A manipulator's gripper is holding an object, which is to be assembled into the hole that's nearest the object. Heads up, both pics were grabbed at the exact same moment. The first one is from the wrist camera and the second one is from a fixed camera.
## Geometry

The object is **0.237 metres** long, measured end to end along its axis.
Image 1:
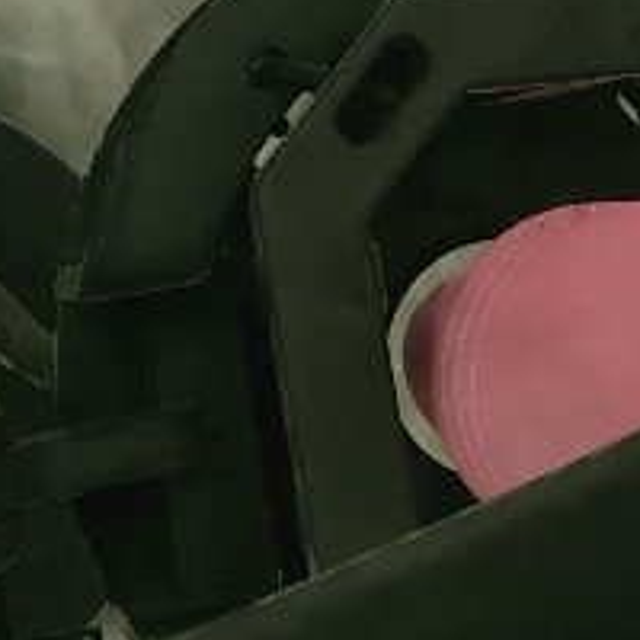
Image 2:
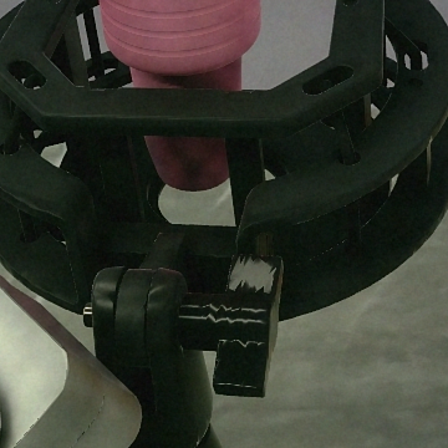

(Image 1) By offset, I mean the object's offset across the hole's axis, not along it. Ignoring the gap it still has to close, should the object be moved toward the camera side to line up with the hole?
No
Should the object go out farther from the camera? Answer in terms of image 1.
Yes
